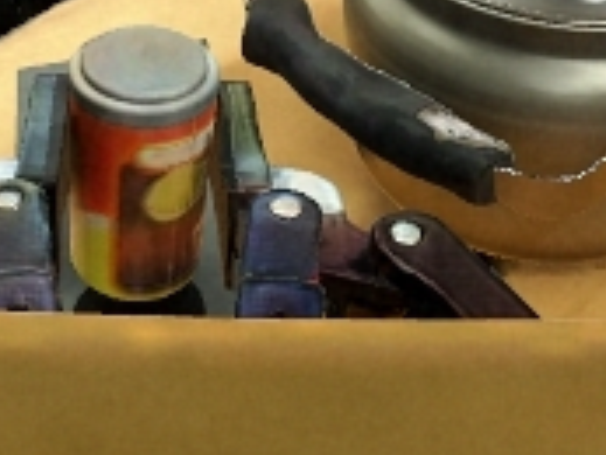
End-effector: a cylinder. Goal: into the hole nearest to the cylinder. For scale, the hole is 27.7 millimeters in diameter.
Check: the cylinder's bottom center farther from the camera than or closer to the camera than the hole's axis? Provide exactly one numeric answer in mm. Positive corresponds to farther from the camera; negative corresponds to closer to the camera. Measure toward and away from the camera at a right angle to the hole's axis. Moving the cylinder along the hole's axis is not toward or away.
12.9
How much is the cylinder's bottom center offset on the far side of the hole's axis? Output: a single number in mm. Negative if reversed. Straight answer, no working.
12.9
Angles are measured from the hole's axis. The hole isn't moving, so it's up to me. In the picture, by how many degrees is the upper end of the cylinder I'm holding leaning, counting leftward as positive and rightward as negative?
-10°
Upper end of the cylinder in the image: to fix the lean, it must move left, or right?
left
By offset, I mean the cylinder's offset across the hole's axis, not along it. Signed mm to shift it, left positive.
2.1 mm
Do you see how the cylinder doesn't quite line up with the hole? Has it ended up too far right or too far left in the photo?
It's ended up too far right.
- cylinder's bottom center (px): (135, 255)
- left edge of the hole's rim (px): (71, 329)
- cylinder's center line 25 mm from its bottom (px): (139, 166)
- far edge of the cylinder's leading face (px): (126, 211)
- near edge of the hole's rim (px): (148, 368)
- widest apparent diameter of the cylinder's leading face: 128 px
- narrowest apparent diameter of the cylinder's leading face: 91 px
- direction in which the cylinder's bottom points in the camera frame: [-0.02, 0.75, 0.66]
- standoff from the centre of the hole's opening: 3.7 mm
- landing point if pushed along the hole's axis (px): (138, 267)
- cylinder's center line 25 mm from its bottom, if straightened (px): (117, 169)
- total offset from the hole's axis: 13.1 mm
